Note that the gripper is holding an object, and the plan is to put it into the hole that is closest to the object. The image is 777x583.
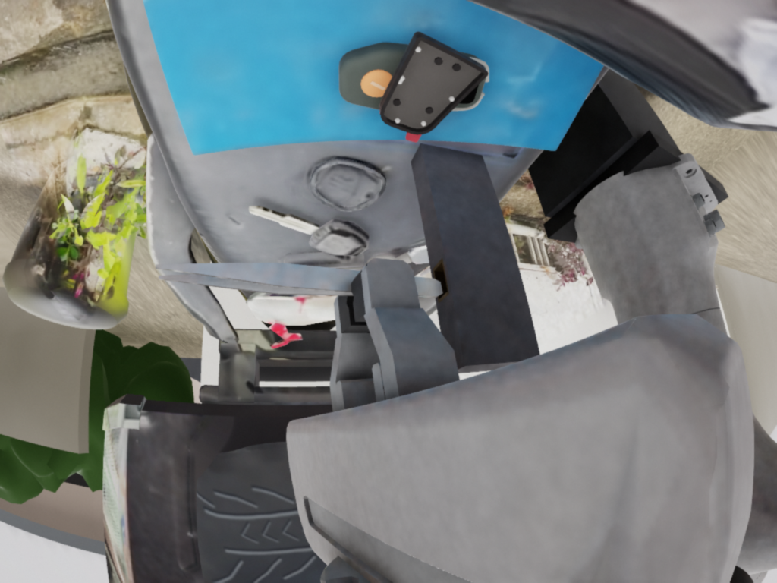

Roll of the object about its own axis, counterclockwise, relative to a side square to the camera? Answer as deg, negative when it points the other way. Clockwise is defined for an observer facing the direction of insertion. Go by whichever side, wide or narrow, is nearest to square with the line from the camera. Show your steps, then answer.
Across its leading end, its midline runs from [439, 281] to [442, 295]
Square to the camera, that would run from [441, 280] to [440, 296]
So it's rolled about 25° counterclockwise
=> 25

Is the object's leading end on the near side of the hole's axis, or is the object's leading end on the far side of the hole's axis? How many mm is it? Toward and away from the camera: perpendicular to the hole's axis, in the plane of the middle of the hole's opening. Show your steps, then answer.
Leading end at [440, 288], hole at [440, 280]
Gap along the axis ≈ 2.3 mm
Pushed straight in, it lands at [445, 288]
Its miss has a component of 5.3 px to the near side
Scale that way ≈ 1.05 px/mm
Offset = 5.3 / 1.05 = 5.0 mm
=> Near side, 5.0 mm

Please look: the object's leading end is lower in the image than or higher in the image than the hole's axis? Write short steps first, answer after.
Leading end at [440, 288], hole at [440, 280]
Gap along the axis ≈ 2.3 mm
Pushed straight in, it lands at [445, 288]
Its miss has a component of 7.6 px toward the bottom of the picture
Scale that way ≈ 2.34 px/mm
Offset = 7.6 / 2.34 = 3.2 mm
=> Lower

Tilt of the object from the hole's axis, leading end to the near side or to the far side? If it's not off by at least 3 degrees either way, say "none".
Far side

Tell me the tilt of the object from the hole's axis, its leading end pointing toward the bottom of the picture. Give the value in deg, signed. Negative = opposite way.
1

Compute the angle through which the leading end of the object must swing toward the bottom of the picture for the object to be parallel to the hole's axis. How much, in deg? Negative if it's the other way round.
-1
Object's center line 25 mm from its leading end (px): [387, 285]
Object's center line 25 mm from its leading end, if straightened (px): [383, 285]
